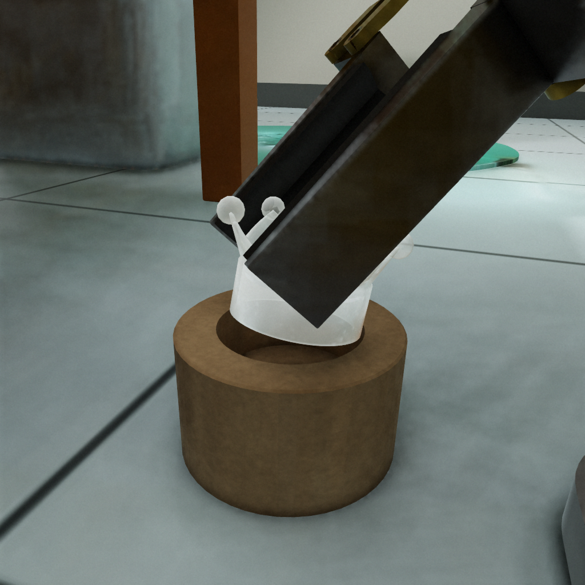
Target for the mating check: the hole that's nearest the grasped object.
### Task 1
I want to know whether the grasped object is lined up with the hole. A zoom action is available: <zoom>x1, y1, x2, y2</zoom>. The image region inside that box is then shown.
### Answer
<zoom>140, 210, 460, 530</zoom>
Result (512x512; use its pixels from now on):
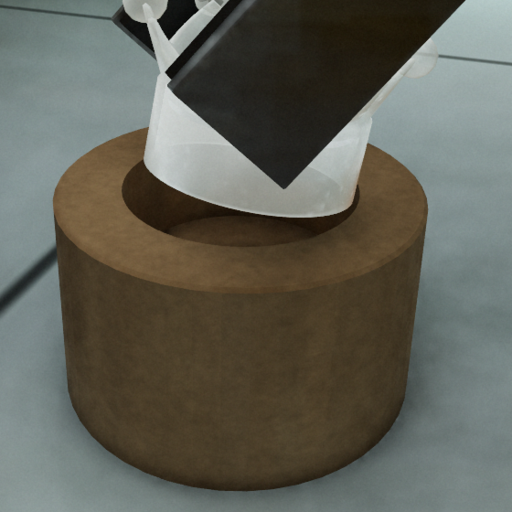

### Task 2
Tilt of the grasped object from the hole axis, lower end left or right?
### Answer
left

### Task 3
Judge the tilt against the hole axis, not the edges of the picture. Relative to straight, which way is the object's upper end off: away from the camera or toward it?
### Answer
Its upper end is off away from the camera.

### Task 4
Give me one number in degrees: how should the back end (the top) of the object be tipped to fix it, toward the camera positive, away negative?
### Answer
+8°

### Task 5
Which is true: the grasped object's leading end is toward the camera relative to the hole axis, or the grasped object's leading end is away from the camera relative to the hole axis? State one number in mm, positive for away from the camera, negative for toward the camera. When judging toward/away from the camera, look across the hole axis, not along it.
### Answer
-6

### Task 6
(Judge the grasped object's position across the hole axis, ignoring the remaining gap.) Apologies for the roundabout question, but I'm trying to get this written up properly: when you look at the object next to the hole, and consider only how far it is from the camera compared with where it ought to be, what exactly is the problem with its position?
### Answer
It's too close to the camera

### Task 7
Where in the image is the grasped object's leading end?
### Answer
(248, 176)

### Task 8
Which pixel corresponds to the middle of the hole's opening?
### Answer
(240, 185)

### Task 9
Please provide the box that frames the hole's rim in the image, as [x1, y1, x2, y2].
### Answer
[121, 137, 359, 246]

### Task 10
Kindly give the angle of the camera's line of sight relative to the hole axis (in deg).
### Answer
63 deg

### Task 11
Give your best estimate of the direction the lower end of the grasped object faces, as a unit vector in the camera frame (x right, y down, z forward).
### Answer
[-0.19, 0.95, 0.25]

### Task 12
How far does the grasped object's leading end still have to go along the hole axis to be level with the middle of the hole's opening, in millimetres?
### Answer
5 mm

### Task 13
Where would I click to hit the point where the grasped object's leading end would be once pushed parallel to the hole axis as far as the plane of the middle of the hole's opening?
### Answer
(248, 200)
